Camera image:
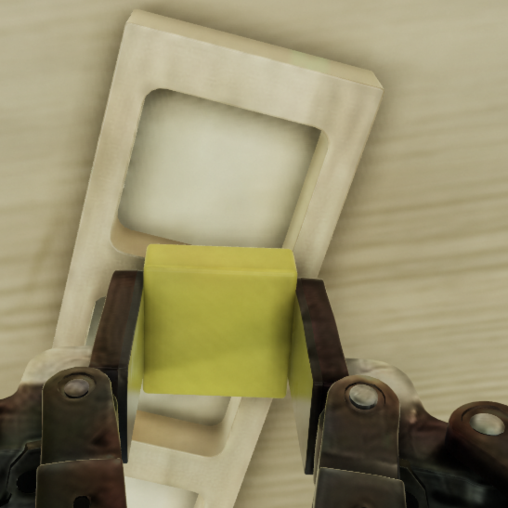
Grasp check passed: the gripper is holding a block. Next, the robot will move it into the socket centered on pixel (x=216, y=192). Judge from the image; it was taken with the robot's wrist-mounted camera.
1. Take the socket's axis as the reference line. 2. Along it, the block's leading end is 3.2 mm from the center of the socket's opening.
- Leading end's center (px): (216, 308)
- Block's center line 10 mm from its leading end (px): (217, 333)
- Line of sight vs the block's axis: 32 degrees
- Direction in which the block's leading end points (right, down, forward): [0.02, -0.38, 0.92]
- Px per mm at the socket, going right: 4.7
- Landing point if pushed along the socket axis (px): (216, 300)
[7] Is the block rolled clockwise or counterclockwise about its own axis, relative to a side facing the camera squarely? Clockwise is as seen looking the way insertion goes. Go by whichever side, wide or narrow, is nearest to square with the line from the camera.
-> Clockwise
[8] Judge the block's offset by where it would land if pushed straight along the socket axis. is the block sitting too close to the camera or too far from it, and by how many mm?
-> too far from the camera, 26.7 mm
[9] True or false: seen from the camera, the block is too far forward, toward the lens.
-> False
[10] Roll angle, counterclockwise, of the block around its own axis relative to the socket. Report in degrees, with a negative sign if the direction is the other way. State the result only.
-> 13
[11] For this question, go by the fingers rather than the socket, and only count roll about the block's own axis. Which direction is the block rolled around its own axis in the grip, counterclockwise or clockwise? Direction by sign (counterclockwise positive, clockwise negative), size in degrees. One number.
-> -1
